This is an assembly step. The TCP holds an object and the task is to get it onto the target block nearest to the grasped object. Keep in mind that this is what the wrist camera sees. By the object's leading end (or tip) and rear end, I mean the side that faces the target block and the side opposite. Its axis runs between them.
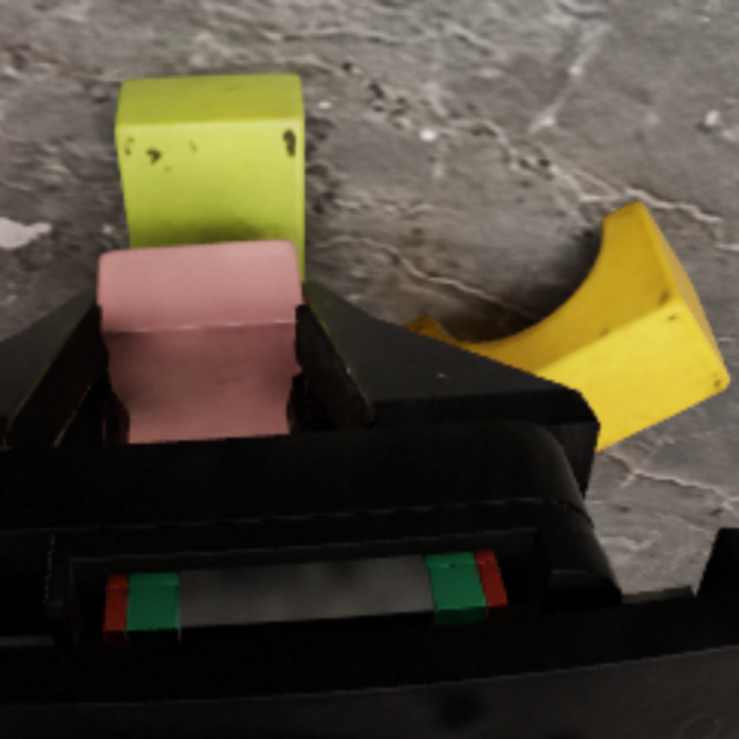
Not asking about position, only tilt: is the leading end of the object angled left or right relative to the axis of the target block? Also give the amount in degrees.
4 deg left

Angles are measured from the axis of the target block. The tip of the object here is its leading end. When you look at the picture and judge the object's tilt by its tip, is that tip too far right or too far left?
The tip is too far left.

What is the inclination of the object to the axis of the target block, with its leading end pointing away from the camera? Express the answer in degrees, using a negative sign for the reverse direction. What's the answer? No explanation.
-12

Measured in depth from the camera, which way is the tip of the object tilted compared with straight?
Toward the camera

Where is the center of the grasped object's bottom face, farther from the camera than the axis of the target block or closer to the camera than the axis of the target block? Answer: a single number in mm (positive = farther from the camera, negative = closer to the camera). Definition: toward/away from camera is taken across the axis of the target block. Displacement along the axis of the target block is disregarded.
8.8

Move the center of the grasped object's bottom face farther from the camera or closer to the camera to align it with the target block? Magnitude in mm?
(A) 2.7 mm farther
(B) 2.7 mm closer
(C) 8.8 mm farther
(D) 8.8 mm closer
D

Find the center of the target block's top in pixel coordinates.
(218, 268)

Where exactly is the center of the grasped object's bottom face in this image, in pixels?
(207, 347)

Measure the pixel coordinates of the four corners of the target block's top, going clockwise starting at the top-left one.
(111, 126), (305, 119), (304, 384), (149, 387)

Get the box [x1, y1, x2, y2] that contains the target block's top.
[111, 119, 305, 387]

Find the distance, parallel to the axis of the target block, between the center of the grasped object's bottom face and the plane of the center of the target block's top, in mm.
10.6 mm

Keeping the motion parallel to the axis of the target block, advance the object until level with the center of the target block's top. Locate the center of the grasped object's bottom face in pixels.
(209, 304)

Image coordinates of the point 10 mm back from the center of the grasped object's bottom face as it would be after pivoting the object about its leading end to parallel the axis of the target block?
(205, 391)

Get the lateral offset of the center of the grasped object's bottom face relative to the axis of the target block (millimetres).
8.9
